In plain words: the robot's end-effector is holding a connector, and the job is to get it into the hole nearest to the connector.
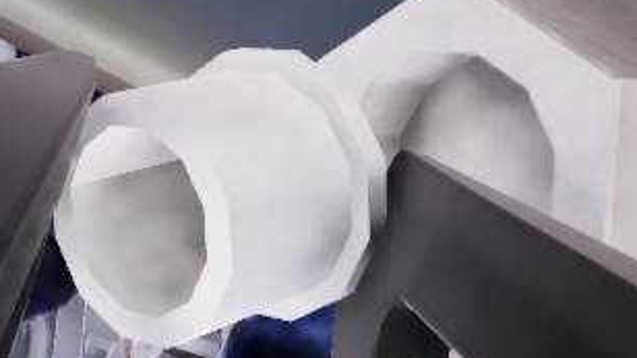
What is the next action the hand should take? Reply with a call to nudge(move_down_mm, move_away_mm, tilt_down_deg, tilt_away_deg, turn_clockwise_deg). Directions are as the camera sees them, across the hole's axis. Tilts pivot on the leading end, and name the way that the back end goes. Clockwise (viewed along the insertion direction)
nudge(0.1, -3.1, -10, 1, 0)
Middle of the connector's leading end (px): (275, 180)
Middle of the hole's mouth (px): (437, 176)
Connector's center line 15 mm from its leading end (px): (154, 216)
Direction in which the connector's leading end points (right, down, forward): [0.72, -0.17, 0.67]
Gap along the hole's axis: 20 mm
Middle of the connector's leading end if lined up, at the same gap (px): (302, 181)
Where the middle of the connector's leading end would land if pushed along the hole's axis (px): (410, 176)
